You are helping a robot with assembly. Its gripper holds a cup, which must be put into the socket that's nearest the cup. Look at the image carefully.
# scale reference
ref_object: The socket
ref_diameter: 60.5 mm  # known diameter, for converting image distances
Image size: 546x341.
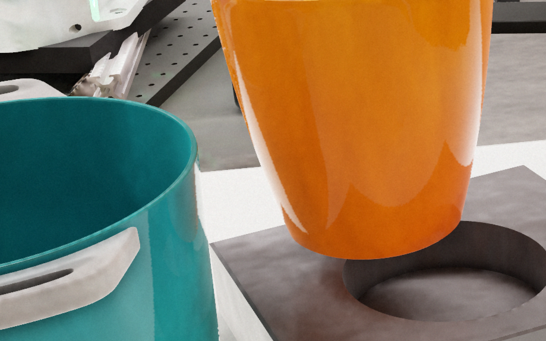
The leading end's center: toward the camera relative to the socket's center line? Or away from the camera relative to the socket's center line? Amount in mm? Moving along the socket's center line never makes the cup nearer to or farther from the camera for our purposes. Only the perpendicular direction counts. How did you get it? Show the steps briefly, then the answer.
Leading end at [374, 219], socket at [445, 267]
Gap along the axis ≈ 13.6 mm
Pushed straight in, it lands at [377, 259]
Its miss has a component of 11.5 px away from the camera
Scale that way ≈ 1.62 px/mm
Offset = 11.5 / 1.62 = 7.1 mm
So: away, 7.1 mm
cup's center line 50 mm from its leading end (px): [358, 59]
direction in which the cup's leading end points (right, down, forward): [0.13, 0.90, 0.42]
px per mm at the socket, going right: 3.5
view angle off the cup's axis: 63°
